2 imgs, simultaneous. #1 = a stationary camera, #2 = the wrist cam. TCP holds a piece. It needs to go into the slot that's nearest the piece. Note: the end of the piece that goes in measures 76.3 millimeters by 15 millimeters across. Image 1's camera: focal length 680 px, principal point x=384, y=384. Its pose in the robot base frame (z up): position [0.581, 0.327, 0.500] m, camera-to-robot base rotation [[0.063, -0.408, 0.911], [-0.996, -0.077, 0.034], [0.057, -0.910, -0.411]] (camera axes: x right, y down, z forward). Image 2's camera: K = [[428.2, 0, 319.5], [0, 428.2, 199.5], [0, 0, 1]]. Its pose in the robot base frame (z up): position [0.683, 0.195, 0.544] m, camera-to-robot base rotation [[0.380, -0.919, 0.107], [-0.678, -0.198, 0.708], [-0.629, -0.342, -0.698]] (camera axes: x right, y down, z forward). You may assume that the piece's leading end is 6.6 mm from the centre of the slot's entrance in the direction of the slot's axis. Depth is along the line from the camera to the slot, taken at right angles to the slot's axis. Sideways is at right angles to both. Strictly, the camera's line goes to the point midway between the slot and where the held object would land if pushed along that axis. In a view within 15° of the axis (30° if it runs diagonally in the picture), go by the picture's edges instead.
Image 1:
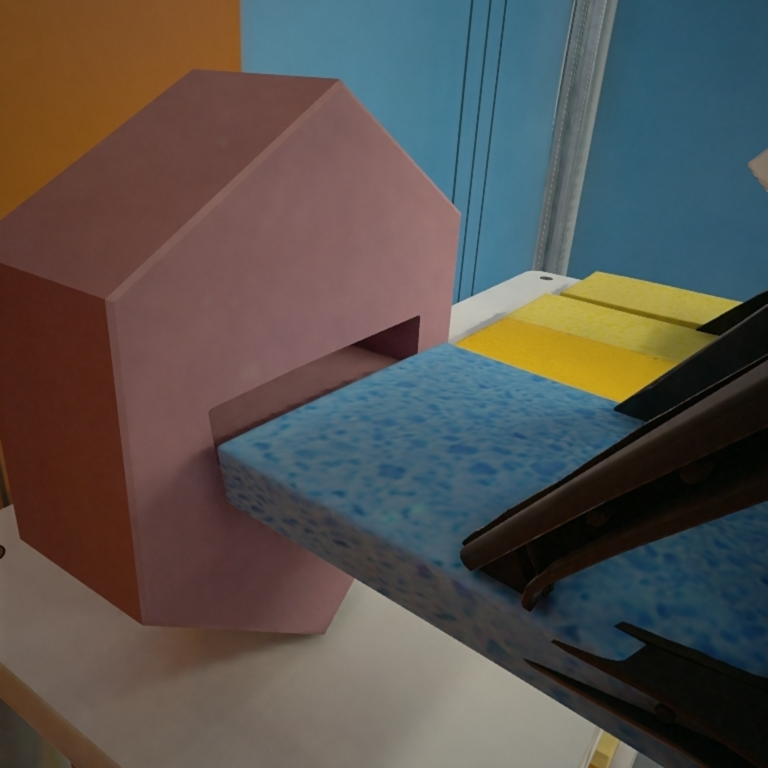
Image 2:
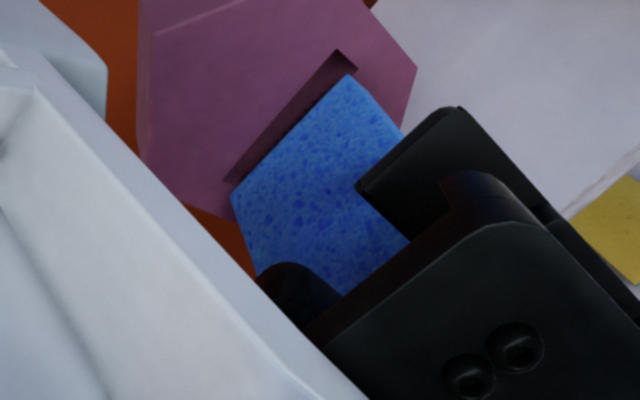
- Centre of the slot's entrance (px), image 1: x=333, y=382
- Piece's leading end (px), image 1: x=345, y=409
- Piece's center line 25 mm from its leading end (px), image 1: x=434, y=449
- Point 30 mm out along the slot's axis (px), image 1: x=442, y=420
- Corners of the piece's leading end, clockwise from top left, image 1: x=217, y=440, x=440, y=339, x=434, y=388, x=220, y=504
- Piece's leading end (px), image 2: x=293, y=143
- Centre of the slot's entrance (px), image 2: x=287, y=126
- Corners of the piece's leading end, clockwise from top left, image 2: x=345, y=71, x=365, y=89, x=251, y=203, x=228, y=193
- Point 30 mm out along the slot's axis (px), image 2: x=313, y=166
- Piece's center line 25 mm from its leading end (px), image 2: x=313, y=181
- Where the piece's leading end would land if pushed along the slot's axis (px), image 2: x=288, y=135
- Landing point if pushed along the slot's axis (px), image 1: x=323, y=401
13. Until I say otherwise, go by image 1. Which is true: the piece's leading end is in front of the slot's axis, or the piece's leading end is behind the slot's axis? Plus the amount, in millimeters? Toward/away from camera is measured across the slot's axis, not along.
In front, 0.9 mm
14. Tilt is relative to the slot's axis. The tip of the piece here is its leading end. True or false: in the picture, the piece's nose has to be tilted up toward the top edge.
False
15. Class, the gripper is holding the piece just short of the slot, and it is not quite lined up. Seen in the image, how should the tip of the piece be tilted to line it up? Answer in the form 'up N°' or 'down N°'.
down 3°
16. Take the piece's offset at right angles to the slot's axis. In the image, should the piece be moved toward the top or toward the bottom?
Top
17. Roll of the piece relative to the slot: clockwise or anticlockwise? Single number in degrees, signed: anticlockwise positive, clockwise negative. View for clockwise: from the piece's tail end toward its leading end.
+1
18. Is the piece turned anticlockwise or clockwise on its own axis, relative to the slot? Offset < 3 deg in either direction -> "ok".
ok
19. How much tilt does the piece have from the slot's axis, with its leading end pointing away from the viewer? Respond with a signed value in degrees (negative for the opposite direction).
+2
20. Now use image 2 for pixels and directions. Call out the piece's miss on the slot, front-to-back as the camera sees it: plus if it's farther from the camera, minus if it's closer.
+4.8 mm
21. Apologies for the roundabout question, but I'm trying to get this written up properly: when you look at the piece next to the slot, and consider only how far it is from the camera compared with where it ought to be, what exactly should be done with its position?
Move it closer to the camera
